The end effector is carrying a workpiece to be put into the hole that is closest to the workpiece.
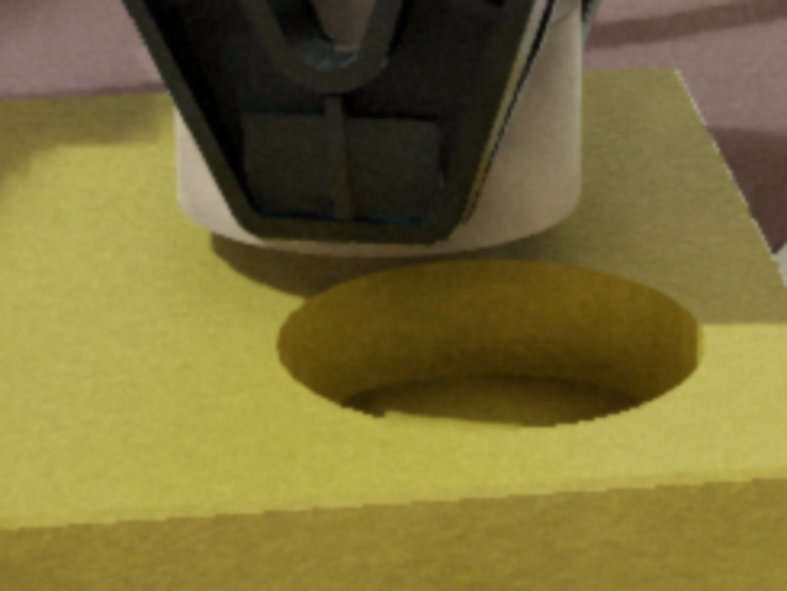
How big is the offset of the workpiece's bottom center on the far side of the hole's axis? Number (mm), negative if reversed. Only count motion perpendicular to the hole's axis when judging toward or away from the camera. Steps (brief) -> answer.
Bottom at (379, 195), hole at (491, 341)
Gap along the axis ≈ 2.9 mm
Pushed straight in, it lands at (379, 237)
Its miss has a component of 104.7 px away from the camera
Scale that way ≈ 6.21 px/mm
Offset = 104.7 / 6.21 = 16.9 mm
Answer: 16.9
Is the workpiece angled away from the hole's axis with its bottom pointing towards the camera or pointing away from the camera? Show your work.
Bottom at (379, 195)
10 mm back along its center line: (377, 43)
If it were straight, that would be at (377, 47)
The difference has a component of 4.1 px away from the camera
At about 5.52 px/mm, that's 4.1 / 5.52 = 0.7 mm
Its upper end leans asin(0.7 / 10) = 4° that way, so its bottom points towards the camera
Answer: Towards
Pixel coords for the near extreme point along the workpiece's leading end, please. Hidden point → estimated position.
(377, 257)
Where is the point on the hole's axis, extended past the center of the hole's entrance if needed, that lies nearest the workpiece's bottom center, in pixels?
(491, 297)
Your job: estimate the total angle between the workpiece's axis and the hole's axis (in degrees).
4
